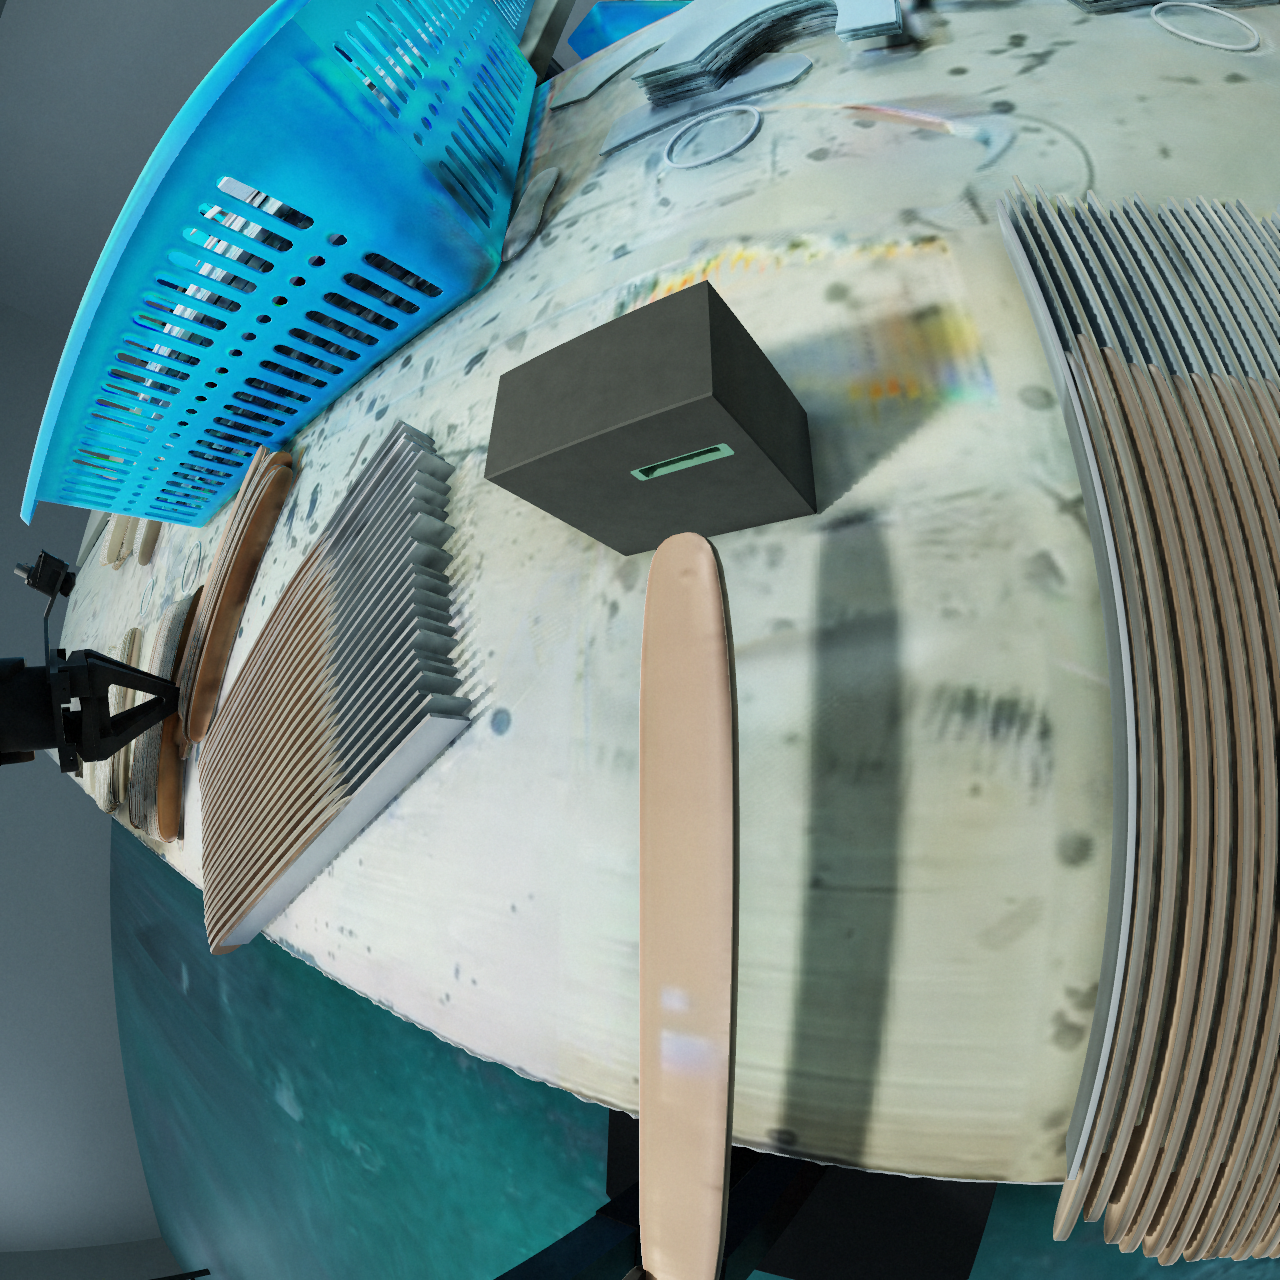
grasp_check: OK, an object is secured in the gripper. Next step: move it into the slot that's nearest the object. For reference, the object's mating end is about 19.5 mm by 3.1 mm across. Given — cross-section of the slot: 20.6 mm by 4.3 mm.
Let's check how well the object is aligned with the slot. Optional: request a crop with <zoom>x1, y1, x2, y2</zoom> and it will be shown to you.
<zoom>400, 360, 960, 920</zoom>
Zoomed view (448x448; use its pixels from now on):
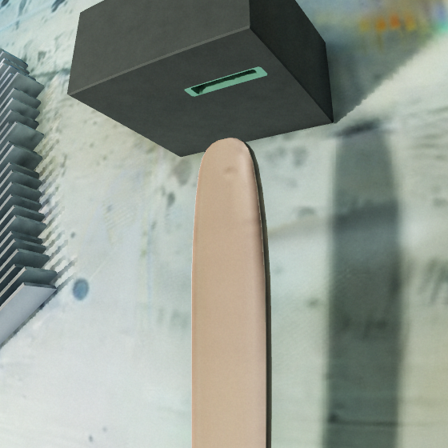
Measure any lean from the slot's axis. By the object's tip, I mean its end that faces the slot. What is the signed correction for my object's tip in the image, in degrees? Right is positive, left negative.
2°
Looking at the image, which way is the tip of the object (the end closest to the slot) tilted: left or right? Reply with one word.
left
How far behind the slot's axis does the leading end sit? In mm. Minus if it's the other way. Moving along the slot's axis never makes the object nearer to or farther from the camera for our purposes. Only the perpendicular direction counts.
2.3
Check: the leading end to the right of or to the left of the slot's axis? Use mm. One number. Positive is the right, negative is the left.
0.6
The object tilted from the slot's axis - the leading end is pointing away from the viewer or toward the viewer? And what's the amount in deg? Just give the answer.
Toward, 3°
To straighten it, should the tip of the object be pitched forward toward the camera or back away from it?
The tip should be pitched back away from the camera.
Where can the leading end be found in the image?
(226, 140)
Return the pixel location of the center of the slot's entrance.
(224, 82)
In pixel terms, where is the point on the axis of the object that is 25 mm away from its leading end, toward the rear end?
(229, 231)
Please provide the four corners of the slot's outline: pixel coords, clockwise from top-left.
(189, 88), (253, 68), (261, 76), (198, 94)
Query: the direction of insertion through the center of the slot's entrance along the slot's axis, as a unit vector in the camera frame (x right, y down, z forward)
[0.03, -0.97, 0.26]
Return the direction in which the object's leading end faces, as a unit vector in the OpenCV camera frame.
[-0.01, -0.98, 0.21]
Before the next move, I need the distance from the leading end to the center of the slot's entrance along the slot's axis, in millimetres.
17.0 mm
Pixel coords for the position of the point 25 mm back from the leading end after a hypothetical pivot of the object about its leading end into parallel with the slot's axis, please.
(226, 230)
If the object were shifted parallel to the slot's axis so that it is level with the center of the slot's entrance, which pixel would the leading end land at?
(226, 86)
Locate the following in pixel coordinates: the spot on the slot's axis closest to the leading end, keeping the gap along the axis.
(224, 137)
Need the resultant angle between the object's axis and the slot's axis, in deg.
3°
